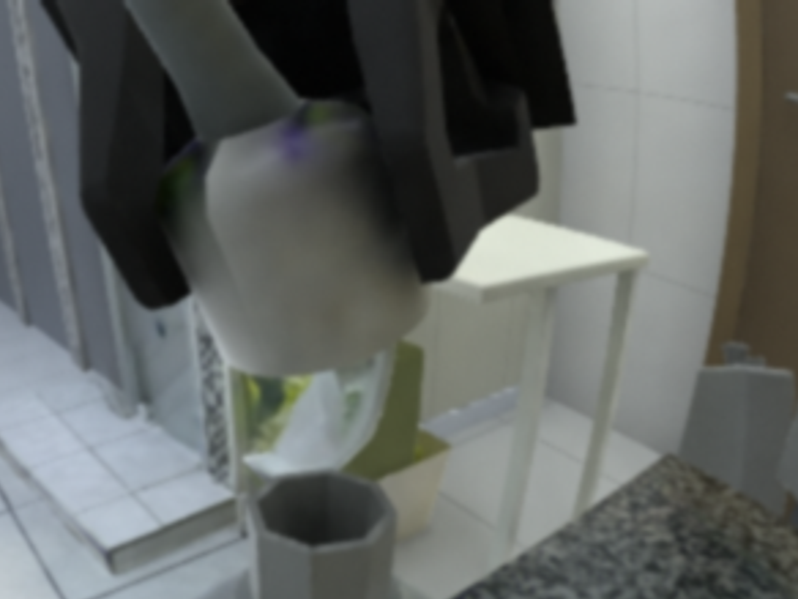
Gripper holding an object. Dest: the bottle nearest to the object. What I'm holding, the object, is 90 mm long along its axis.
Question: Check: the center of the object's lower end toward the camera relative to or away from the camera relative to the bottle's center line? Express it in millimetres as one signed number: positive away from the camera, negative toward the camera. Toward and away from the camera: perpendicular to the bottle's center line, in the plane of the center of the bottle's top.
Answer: 0.3
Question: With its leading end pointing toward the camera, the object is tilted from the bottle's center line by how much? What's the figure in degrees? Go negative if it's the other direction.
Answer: -10
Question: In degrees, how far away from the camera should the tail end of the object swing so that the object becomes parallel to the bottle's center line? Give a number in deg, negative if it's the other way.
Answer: 10
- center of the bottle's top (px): [321, 507]
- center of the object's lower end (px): [322, 311]
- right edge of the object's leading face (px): [431, 287]
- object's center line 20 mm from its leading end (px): [261, 145]
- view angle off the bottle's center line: 56°
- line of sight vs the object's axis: 63°
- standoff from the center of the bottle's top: 26.0 mm
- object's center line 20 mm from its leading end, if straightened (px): [313, 132]
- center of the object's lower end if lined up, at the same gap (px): [320, 312]
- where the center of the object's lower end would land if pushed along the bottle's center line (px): [323, 505]
